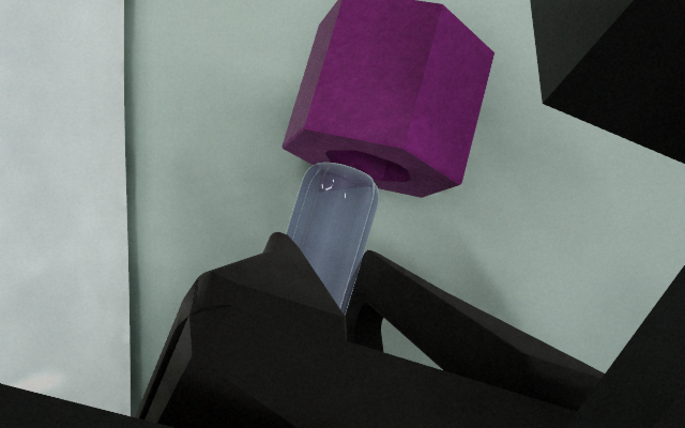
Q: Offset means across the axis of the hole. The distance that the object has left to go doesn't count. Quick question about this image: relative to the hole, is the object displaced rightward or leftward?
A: It's displaced leftward.
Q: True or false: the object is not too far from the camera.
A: False
